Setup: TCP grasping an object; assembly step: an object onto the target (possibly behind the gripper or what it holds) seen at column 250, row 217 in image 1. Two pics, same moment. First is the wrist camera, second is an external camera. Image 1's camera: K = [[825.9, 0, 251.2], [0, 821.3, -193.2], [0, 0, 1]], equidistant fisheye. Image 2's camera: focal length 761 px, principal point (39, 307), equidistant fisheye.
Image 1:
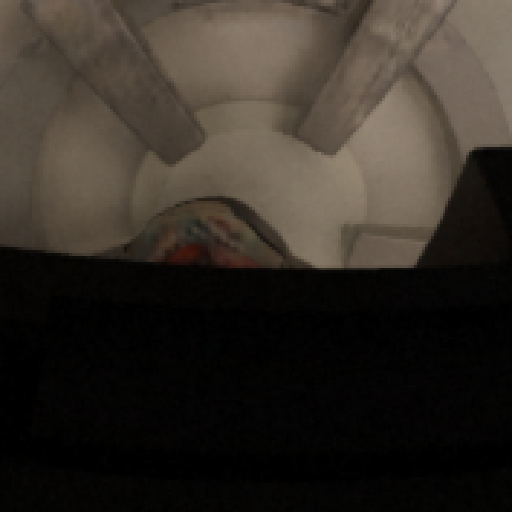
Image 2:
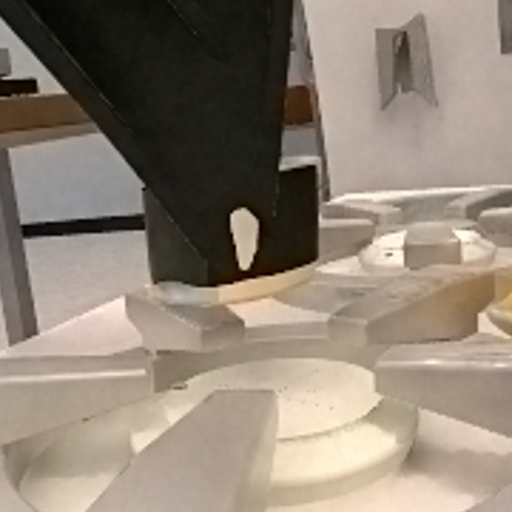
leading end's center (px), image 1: (213, 266)
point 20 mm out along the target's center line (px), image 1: (255, 245)
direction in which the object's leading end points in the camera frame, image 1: [-0.03, 0.17, 0.98]
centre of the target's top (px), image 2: (272, 392)
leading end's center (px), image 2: (232, 288)
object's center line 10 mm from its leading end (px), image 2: (225, 237)
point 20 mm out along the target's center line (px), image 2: (263, 289)
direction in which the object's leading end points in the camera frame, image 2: [0.18, 0.97, 0.17]
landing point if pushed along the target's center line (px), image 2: (242, 381)
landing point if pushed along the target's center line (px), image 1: (212, 238)
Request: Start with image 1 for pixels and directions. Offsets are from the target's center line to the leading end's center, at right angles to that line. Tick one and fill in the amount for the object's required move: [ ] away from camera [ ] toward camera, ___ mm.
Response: Toward camera, 5 mm
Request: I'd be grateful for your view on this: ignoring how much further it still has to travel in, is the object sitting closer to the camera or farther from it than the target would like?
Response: farther
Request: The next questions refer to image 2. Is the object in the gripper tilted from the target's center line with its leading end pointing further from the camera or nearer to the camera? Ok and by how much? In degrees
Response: nearer, 1.0 degrees
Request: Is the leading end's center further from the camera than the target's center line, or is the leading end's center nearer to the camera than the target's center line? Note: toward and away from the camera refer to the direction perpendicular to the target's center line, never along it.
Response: further
